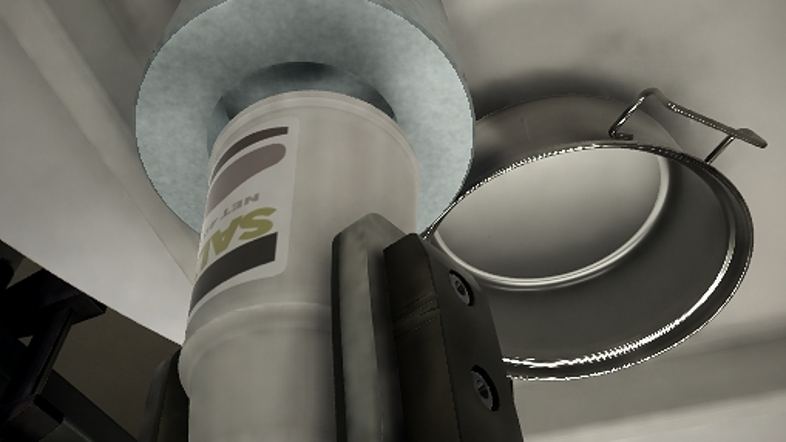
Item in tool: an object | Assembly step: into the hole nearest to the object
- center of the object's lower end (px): (314, 178)
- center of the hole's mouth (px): (304, 149)
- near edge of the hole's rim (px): (311, 62)
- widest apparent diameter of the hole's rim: 196 px
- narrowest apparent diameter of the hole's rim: 160 px
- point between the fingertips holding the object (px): (299, 311)
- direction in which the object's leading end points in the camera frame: [0.02, -0.62, 0.78]
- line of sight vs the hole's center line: 35°
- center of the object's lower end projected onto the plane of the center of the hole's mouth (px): (317, 140)
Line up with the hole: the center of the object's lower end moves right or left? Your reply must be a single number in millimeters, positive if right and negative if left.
-3
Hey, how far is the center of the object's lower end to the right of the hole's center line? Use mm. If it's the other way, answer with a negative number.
3
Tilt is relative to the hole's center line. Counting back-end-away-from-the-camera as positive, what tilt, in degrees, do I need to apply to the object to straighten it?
-2 degrees
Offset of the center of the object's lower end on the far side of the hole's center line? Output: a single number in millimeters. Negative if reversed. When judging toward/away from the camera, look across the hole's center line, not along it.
-3
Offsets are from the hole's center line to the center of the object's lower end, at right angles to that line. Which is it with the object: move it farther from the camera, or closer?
Move it farther from the camera, 3 mm.
